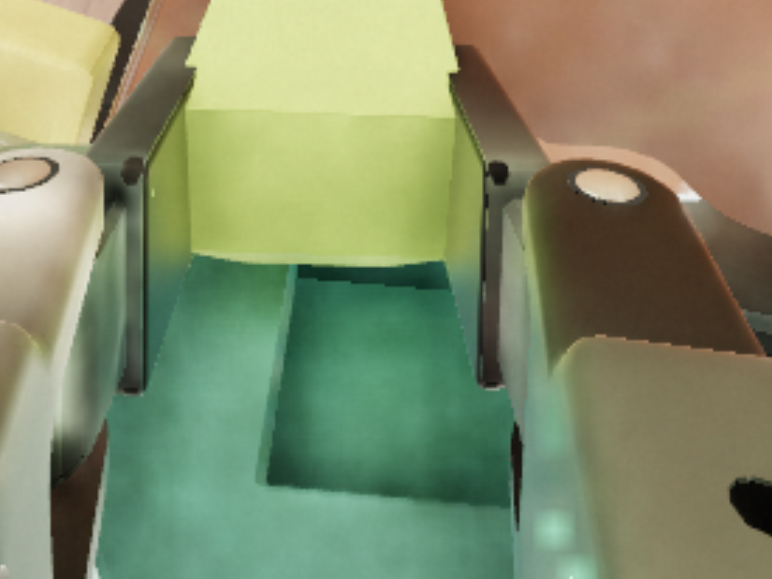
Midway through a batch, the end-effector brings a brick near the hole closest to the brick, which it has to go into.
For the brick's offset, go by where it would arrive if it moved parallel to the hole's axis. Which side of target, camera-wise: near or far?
Far.

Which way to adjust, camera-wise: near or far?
Near.

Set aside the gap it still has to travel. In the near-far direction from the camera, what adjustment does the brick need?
Move it nearer the camera.

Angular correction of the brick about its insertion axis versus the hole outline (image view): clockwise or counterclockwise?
clockwise

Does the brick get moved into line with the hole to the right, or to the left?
right

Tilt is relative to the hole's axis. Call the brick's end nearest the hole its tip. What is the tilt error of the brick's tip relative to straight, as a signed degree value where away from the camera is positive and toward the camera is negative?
-4.8°
